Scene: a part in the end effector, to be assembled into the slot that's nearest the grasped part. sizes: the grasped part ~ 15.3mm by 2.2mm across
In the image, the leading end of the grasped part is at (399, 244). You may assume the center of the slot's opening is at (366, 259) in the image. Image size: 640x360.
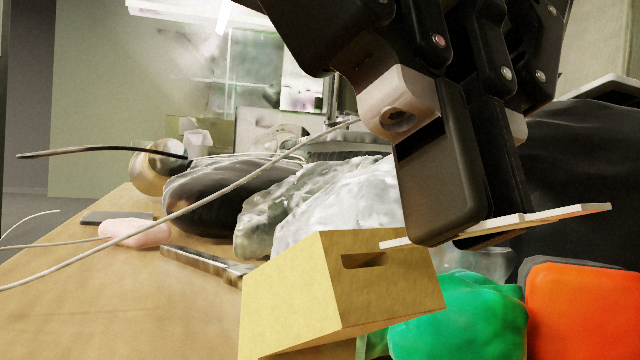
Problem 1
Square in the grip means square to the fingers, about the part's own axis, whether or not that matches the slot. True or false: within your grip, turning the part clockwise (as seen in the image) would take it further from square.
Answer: False
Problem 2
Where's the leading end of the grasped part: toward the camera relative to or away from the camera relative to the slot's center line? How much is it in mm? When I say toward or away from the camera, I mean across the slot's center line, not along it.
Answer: Away, 8.4 mm
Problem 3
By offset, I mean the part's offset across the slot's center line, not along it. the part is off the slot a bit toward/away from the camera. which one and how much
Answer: away, 8.4 mm
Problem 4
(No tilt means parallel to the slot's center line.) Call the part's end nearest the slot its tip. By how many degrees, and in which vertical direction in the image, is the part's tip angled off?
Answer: 10.1° up
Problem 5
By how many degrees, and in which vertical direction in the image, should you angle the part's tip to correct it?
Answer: 10.1° down
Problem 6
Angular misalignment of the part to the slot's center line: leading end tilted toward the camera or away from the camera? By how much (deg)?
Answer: Away, 5.5°
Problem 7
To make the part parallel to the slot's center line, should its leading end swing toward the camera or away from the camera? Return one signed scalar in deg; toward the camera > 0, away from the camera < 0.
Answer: 5.5
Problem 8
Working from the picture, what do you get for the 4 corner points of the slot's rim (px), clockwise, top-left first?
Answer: (340, 254), (386, 250), (390, 265), (344, 269)
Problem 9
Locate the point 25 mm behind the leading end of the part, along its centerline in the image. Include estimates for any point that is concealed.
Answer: (469, 231)
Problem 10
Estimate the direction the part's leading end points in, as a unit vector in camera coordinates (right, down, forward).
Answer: [-0.55, 0.24, 0.80]
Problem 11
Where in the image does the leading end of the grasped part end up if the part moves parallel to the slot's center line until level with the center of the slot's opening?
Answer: (385, 251)
